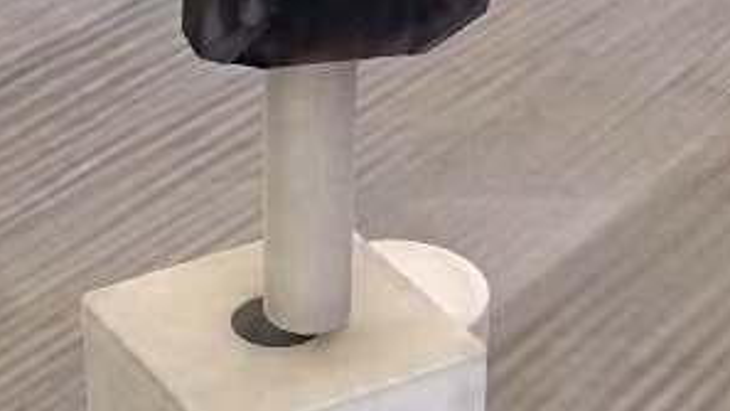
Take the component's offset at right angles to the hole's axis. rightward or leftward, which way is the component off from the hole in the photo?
rightward
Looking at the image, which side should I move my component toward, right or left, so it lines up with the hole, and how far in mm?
Left, 2.9 mm
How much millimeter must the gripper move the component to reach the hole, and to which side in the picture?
2.9 mm to the left
